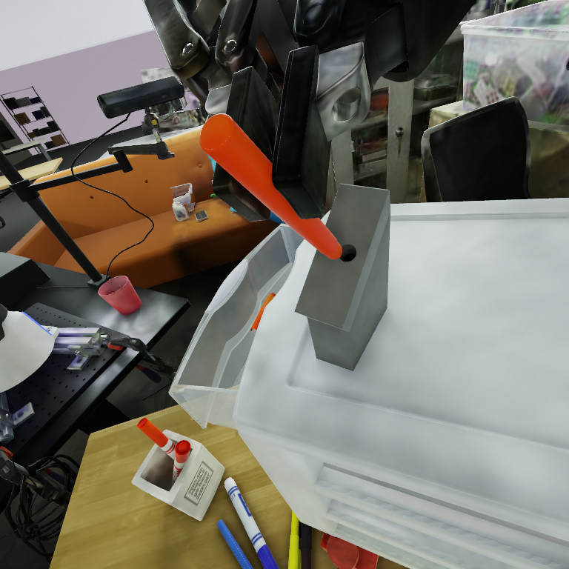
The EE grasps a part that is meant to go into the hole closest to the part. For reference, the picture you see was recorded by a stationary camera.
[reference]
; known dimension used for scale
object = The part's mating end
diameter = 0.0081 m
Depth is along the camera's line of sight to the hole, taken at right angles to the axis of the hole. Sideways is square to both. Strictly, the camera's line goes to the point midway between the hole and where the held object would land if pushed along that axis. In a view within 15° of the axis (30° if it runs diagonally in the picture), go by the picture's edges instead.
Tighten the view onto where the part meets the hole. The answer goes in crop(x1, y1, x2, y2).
crop(290, 200, 390, 300)
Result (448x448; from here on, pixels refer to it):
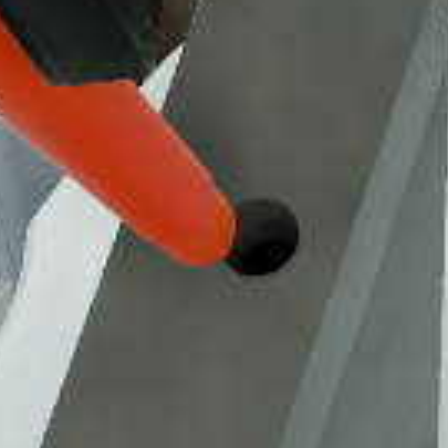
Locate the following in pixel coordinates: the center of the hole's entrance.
[257, 236]
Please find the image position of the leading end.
[221, 251]
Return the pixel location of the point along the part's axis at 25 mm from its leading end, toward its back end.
[154, 184]
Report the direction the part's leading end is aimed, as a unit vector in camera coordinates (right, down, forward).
[0.42, 0.16, 0.89]
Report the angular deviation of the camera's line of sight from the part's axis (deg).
21
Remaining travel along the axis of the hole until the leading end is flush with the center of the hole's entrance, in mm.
1 mm
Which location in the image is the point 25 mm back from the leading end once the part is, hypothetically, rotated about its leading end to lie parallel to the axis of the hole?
[171, 167]
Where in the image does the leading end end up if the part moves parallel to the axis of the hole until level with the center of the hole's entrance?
[223, 254]
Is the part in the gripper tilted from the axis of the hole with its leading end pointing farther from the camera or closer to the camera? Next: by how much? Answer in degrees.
1° farther
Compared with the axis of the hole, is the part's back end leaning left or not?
yes
